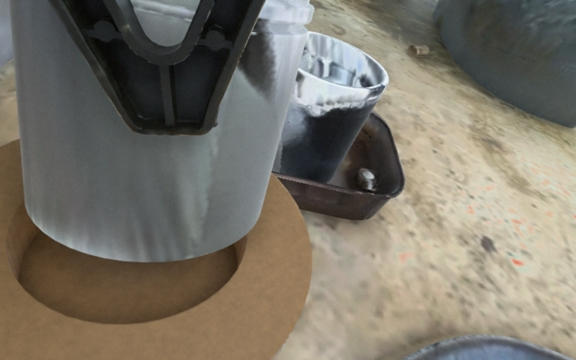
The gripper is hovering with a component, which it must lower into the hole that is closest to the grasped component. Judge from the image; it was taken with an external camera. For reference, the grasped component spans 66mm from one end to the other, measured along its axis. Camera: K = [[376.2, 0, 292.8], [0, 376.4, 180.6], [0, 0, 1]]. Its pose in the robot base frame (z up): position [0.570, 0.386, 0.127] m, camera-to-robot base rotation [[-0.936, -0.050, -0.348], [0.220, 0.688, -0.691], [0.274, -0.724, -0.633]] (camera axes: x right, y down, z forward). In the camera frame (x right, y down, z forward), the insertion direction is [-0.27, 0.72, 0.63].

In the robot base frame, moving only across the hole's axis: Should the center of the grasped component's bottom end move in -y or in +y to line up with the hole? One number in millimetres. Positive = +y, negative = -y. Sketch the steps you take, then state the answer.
Move right ≈ -3.6 mm, along [-1.00, -0.01, 0.00]
Move away from the camera ≈ -4.8 mm, along [0.01, -1.00, 0.00]
y: -3.6 × -0.01 + -4.8 × -1.0 = 4.8 mm
Final answer: 4.8

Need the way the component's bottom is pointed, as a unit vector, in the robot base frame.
[0.01, 0.21, -0.98]

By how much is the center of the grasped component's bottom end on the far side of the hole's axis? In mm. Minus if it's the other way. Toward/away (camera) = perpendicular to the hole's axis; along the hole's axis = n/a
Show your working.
Bottom at [155, 191], hole at [140, 224]
Gap along the axis ≈ 8.5 mm
Pushed straight in, it lands at [154, 211]
Its miss has a component of 12.7 px away from the camera
Scale that way ≈ 2.65 px/mm
Offset = 12.7 / 2.65 = 4.8 mm
Final answer: 4.8

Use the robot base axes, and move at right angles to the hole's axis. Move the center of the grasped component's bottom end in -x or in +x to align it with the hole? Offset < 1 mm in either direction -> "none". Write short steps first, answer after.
Move right ≈ -3.6 mm, along [-1.00, -0.01, 0.00]
Move away from the camera ≈ -4.8 mm, along [0.01, -1.00, 0.00]
x: -3.6 × -1.0 + -4.8 × 0.01 = 3.6 mm
Final answer: +x

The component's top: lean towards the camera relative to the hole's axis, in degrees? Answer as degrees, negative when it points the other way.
-12
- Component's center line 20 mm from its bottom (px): [159, 124]
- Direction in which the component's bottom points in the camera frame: [-0.23, 0.85, 0.47]
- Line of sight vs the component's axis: 57°
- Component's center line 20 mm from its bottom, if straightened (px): [159, 133]
